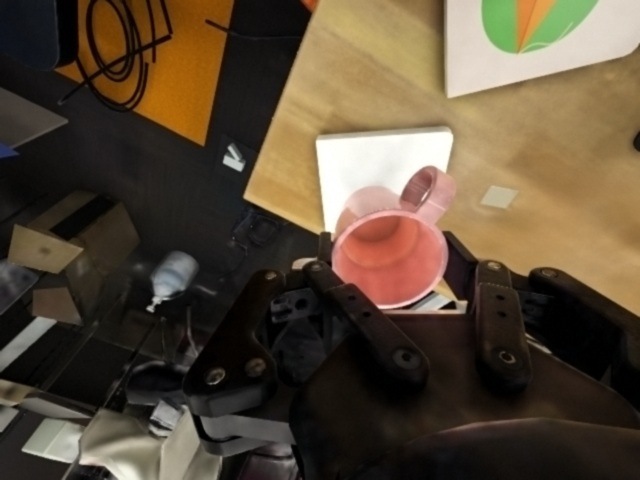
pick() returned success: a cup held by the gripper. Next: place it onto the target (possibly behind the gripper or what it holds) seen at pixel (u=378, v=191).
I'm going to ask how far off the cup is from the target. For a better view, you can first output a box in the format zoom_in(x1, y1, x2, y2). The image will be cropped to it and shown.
zoom_in(270, 60, 560, 350)
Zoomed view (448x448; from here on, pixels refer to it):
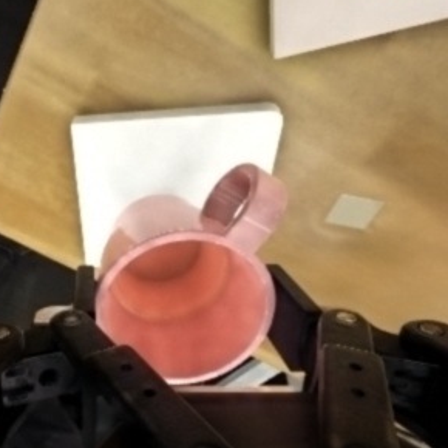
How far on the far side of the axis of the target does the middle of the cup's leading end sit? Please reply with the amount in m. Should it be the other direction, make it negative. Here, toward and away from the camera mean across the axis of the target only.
0.001
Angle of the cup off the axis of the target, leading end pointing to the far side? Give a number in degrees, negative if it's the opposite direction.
15.0
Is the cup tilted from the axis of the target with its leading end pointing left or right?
Left
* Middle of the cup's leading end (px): [157, 241]
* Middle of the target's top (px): [168, 202]
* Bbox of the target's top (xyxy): [66, 110, 286, 270]
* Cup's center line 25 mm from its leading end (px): [165, 264]
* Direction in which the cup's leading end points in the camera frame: [0.03, -0.47, 0.88]
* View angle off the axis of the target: 33.2 degrees
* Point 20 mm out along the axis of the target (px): [167, 225]
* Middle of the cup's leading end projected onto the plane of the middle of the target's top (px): [159, 204]
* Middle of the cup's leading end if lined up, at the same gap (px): [167, 239]
